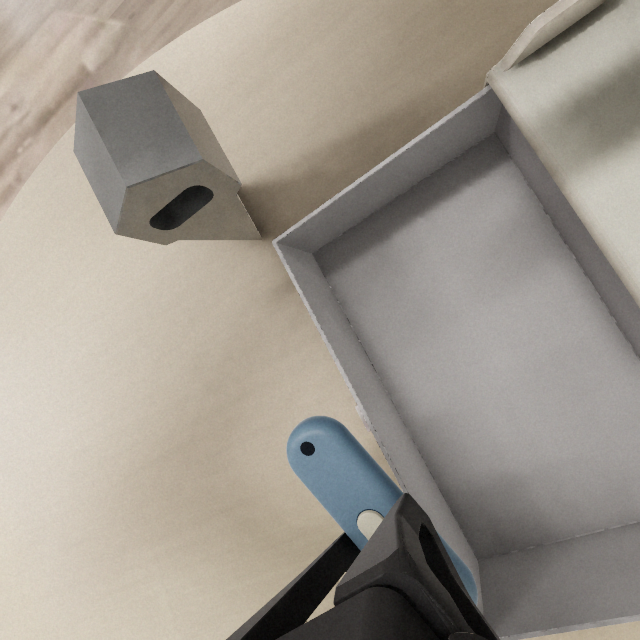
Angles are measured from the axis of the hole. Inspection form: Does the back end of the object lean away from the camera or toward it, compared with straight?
The back end leans 2° away from the camera.
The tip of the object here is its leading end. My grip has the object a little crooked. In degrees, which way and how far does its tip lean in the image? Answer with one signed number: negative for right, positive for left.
12°
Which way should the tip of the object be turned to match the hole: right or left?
Right
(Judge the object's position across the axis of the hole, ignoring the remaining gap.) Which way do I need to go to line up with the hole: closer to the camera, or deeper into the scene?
Deeper into the scene.
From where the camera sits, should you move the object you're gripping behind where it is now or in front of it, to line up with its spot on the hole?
Behind
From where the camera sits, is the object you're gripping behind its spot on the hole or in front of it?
In front
